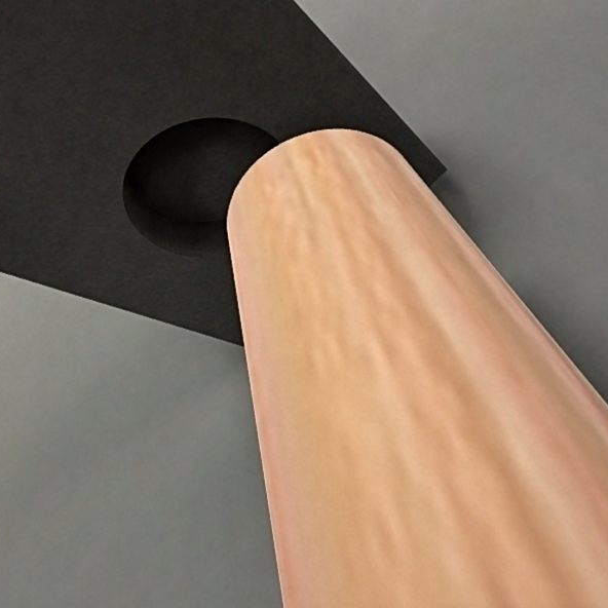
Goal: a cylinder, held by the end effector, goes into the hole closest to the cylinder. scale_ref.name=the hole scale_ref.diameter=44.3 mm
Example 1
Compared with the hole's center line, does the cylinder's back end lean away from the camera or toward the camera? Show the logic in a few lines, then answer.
Leading end at (327, 216)
50 mm back along its center line: (417, 413)
If it were straight, that would be at (439, 408)
The difference has a component of 5.4 px toward the camera
At about 3.07 px/mm, that's 5.4 / 3.07 = 1.8 mm
Its back end leans asin(1.8 / 50) = 2° that way, so its leading end points away from the camera
Answer: toward
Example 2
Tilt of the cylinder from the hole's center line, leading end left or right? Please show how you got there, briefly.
Leading end at (327, 216)
50 mm back along its center line: (417, 413)
If it were straight, that would be at (439, 408)
The difference has a component of 23.2 px left
At about 6.85 px/mm, that's 23.2 / 6.85 = 3.4 mm
Its back end leans asin(3.4 / 50) = 4° that way, so its leading end points right
Answer: right
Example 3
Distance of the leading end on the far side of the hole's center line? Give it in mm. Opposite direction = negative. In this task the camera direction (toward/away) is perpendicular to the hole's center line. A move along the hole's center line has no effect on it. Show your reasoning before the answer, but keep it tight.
Leading end at (327, 216), hole at (217, 193)
Gap along the axis ≈ 31.4 mm
Pushed straight in, it lands at (290, 152)
Its miss has a component of 12.9 px toward the camera
Scale that way ≈ 3.14 px/mm
Offset = 12.9 / 3.14 = 4.1 mm
Answer: -4.1
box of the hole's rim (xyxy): [122, 117, 297, 257]
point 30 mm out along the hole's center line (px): (237, 264)
